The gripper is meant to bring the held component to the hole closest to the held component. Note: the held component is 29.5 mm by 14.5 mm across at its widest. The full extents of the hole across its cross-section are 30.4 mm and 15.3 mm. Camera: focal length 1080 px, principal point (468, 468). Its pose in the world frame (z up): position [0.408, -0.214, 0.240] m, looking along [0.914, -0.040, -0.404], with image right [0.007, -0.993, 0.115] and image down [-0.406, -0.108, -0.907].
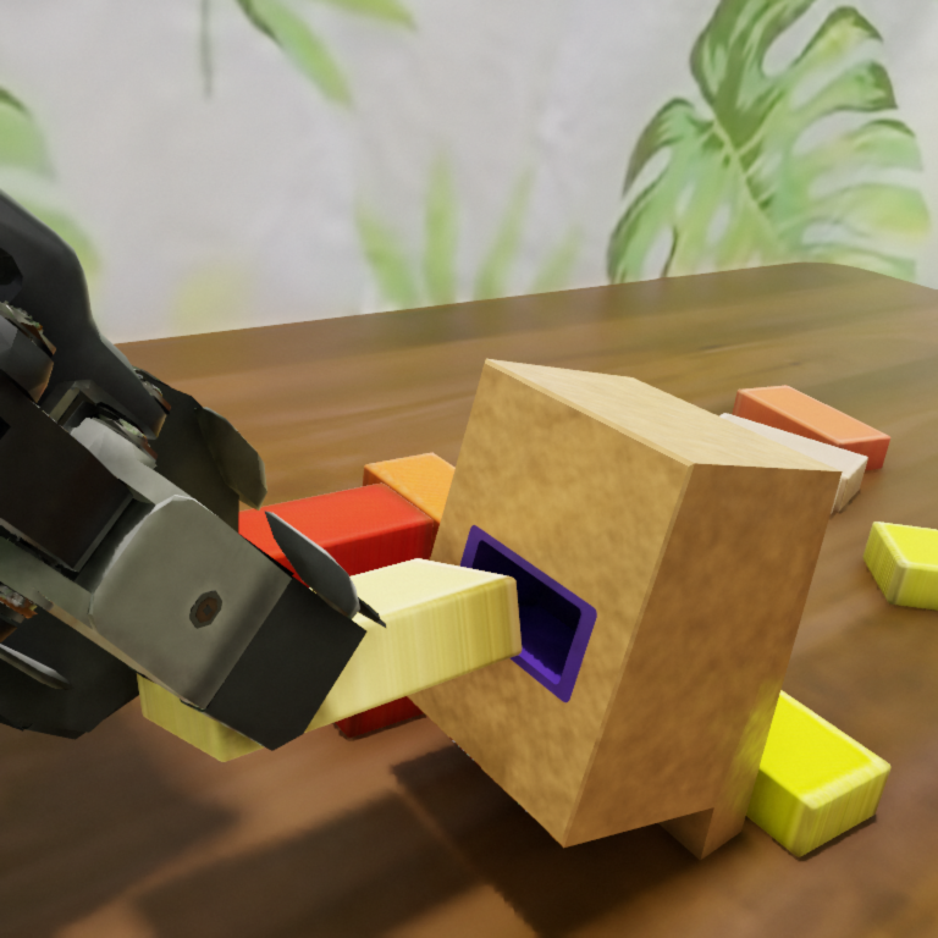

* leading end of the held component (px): (469, 603)
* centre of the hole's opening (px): (517, 609)
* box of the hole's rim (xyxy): [459, 538, 582, 686]
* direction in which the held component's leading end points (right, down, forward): [0.77, -0.16, 0.62]

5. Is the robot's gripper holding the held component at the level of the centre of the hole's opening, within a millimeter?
no
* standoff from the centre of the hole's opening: 6 mm
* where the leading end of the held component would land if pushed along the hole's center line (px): (492, 601)

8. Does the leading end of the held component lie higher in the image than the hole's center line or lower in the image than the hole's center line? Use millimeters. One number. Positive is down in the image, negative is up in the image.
-2

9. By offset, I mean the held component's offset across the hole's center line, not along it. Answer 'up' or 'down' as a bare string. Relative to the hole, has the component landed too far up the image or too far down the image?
up

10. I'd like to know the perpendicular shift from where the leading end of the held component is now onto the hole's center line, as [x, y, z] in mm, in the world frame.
[-5.2, -4.3, 2.0]

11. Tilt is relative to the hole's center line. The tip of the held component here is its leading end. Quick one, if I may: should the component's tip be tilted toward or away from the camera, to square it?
Away

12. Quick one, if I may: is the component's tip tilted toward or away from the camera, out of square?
Toward

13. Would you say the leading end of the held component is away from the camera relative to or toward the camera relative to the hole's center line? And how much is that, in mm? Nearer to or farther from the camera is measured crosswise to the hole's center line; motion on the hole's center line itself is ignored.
away, 7 mm

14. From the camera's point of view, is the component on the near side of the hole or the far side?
The far side.

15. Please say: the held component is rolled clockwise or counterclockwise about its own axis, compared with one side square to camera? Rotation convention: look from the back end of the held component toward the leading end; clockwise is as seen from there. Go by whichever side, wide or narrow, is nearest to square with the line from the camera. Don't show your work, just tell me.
clockwise

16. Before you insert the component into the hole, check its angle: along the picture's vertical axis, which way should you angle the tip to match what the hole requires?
Down

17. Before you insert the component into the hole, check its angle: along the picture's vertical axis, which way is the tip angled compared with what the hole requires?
Up

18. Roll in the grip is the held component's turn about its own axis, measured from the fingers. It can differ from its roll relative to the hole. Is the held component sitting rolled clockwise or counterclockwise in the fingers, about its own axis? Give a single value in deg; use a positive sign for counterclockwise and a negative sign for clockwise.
3

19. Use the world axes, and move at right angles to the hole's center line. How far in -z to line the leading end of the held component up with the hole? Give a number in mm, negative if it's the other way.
-2

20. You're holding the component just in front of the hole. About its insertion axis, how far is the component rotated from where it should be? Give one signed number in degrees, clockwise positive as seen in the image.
-19°

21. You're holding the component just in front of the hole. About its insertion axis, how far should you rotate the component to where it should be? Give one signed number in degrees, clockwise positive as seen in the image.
+19°
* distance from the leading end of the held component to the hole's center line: 7 mm
